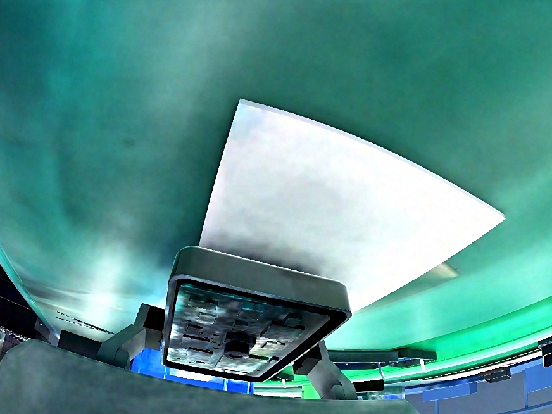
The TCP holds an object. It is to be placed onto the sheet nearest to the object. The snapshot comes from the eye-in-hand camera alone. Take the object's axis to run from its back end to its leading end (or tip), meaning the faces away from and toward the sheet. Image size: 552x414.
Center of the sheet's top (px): (281, 298)
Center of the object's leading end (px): (235, 323)
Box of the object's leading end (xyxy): [165, 239, 349, 363]
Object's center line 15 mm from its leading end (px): (232, 347)
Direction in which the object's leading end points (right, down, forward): [0.06, -0.73, 0.68]
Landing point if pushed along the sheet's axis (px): (239, 288)
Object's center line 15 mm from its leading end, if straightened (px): (232, 349)
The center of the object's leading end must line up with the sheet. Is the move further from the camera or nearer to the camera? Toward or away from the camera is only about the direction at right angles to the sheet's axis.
Further
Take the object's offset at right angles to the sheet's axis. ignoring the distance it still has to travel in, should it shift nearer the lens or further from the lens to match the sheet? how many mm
further from the lens, 12 mm
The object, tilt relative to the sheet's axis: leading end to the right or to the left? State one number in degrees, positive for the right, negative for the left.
-2
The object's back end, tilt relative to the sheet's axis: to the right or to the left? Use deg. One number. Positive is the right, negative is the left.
2
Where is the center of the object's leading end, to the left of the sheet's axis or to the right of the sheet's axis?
Left
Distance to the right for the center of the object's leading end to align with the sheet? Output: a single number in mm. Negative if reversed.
27
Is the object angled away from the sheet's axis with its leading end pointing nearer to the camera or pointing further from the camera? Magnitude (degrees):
11° further
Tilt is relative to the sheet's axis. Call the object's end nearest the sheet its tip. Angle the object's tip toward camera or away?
toward
